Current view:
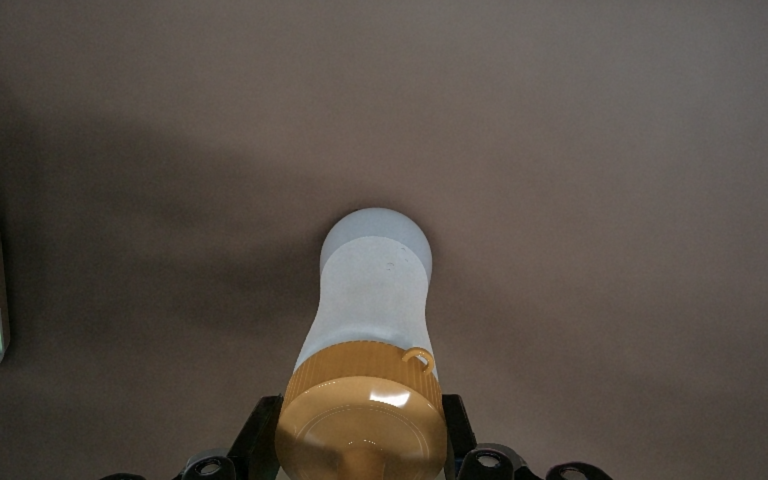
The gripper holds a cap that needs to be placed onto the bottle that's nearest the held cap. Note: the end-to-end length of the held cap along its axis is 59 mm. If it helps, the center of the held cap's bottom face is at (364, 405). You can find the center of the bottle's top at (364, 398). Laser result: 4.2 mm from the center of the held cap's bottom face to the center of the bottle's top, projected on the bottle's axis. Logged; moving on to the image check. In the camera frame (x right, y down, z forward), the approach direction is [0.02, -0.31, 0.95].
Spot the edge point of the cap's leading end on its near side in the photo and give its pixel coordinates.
(370, 339)

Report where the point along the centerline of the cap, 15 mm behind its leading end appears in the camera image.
(362, 440)

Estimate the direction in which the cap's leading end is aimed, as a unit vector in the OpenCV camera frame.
[0.00, -0.38, 0.93]

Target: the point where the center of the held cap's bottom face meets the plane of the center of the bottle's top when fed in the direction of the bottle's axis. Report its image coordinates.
(364, 397)

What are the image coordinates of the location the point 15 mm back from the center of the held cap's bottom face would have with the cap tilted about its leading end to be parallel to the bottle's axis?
(361, 438)

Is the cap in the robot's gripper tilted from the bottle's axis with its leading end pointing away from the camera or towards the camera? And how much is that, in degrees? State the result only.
4° towards

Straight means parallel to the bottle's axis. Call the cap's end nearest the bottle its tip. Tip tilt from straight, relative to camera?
4° toward the camera.

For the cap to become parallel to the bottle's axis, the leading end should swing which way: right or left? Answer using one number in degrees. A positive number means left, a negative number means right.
-1

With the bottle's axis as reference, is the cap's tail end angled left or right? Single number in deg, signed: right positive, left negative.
1
